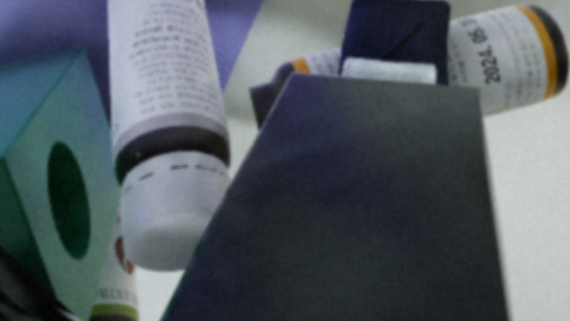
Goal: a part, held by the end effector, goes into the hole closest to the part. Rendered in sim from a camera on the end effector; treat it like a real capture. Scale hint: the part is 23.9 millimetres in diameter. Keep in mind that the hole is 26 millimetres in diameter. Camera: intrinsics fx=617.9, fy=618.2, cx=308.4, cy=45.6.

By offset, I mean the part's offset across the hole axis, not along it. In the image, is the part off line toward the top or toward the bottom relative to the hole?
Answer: Toward the top
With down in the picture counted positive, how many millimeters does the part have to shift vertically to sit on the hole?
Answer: 6.4 mm
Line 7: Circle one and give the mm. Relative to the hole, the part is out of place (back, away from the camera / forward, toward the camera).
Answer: Forward, toward the camera, 1.9 mm
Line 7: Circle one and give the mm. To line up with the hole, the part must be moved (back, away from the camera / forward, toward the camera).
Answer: Back, away from the camera, 1.9 mm
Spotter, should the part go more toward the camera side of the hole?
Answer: No
